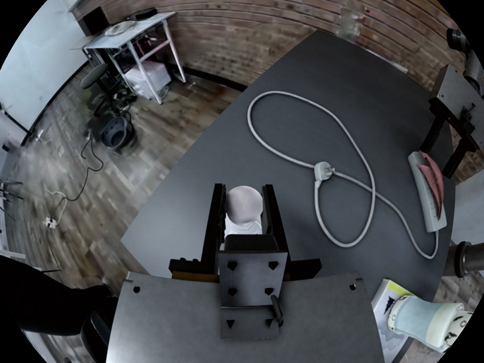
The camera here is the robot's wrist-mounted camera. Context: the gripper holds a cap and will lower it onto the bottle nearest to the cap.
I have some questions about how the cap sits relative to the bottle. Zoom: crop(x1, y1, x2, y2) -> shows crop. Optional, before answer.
crop(190, 160, 290, 260)
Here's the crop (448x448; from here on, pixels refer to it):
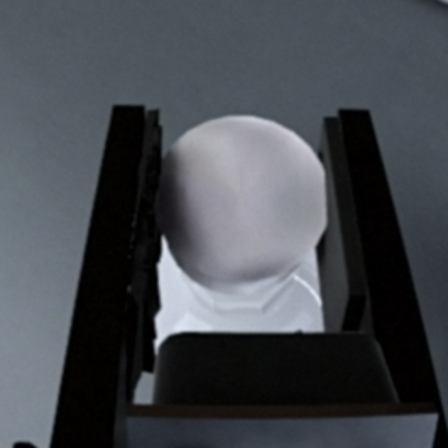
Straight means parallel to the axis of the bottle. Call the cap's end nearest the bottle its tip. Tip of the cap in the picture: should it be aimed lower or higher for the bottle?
higher
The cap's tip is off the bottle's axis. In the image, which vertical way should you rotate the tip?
Up
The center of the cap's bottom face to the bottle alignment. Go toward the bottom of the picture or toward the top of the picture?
down
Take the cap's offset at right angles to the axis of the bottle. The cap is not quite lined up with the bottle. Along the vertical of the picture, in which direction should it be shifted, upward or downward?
Downward
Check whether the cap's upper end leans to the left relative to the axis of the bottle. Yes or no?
no
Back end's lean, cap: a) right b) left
a
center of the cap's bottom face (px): (237, 223)
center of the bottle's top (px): (236, 251)
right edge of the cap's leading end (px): (311, 224)
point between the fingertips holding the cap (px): (238, 162)
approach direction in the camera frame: [0.07, 0.36, 0.93]
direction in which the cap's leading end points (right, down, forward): [-0.04, 0.47, 0.88]
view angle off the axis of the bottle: 11°
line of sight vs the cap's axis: 19°
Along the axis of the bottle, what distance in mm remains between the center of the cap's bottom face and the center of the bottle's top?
Hard to tell from nearly end-on: roughly 0 to 18 mm. A look from the side would settle it.
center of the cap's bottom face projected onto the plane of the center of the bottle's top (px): (239, 228)
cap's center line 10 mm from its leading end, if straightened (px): (234, 213)
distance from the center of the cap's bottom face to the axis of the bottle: 5 mm
